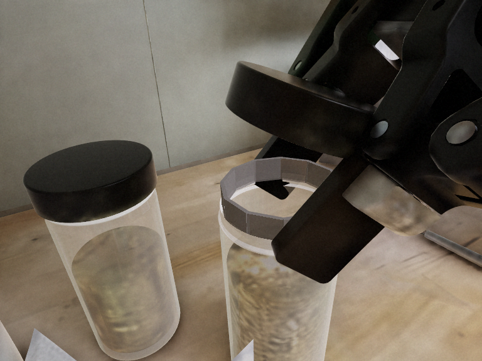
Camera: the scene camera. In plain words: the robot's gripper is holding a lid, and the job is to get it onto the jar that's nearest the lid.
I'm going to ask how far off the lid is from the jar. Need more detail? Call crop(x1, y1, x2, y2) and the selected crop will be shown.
crop(140, 0, 430, 290)
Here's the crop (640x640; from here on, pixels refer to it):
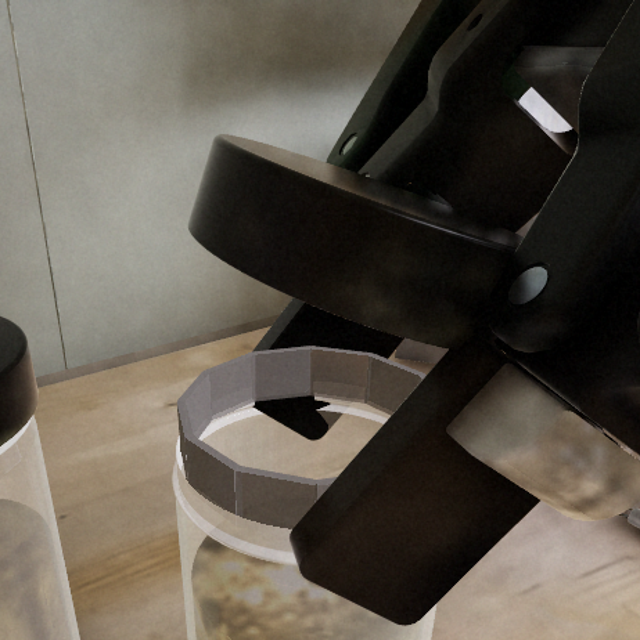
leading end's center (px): (349, 278)
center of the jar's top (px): (313, 401)
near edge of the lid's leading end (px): (361, 326)
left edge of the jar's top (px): (179, 394)
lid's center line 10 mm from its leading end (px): (376, 213)
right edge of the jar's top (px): (455, 409)
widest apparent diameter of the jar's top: 277 px
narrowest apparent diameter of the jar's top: 139 px
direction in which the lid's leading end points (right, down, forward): [-0.30, 0.87, 0.40]
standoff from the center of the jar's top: 20.2 mm
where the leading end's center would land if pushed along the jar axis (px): (342, 396)
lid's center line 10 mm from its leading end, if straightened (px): (354, 211)
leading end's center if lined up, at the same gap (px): (318, 283)
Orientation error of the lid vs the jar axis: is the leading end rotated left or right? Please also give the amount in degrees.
left, 18°
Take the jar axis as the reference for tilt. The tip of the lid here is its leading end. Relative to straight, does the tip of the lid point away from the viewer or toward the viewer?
toward
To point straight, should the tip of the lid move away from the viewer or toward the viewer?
away
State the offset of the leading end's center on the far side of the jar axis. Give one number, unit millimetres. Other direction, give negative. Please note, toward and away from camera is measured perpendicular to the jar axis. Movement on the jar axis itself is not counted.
2.2
